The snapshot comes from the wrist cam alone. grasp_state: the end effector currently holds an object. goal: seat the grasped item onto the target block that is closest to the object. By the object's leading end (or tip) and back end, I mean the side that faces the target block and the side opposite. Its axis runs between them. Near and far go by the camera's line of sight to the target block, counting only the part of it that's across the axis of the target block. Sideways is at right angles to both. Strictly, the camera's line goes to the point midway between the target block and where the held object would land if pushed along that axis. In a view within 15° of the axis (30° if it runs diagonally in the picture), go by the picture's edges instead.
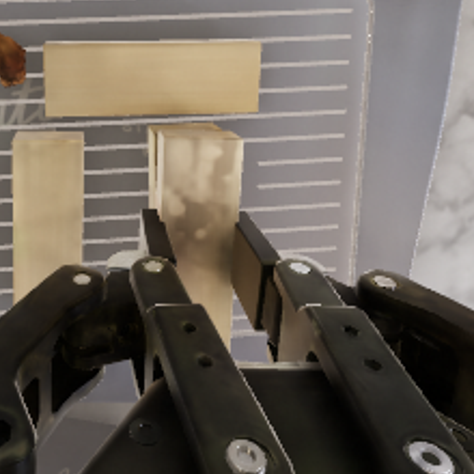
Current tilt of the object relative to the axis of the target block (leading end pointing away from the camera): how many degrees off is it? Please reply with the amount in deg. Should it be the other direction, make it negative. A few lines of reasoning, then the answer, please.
Leading end at [189, 234]
10 mm back along its center line: [195, 245]
If it were straight, that would be at [196, 247]
The difference has a component of 1.8 px closer to the camera
At about 2.73 px/mm, that's 1.8 / 2.73 = 0.7 mm
Its back end leans asin(0.7 / 10) = 4° that way, so its leading end points farther from the camera
Final answer: 4
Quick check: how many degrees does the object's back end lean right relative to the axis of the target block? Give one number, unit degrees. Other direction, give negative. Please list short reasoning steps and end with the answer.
Leading end at [189, 234]
10 mm back along its center line: [195, 245]
If it were straight, that would be at [196, 247]
The difference has a component of 0.4 px left
At about 2.99 px/mm, that's 0.4 / 2.99 = 0.1 mm
Its back end leans asin(0.1 / 10) = 1° that way, so its leading end points right
Final answer: -1
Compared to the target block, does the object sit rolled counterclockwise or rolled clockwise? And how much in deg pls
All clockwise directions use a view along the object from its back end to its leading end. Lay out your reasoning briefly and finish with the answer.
Across its leading end, its midline runs from [154, 233] to [224, 234]
Matched to the target block, that would run from [154, 235] to [224, 232]
So it's rolled about 4° clockwise
Final answer: clockwise, 4 deg
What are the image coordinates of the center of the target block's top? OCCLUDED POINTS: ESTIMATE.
[189, 231]
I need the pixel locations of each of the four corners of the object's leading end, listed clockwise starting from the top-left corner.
[158, 129], [231, 130], [218, 332], [150, 332]
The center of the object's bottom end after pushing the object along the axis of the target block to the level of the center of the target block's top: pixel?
[185, 226]
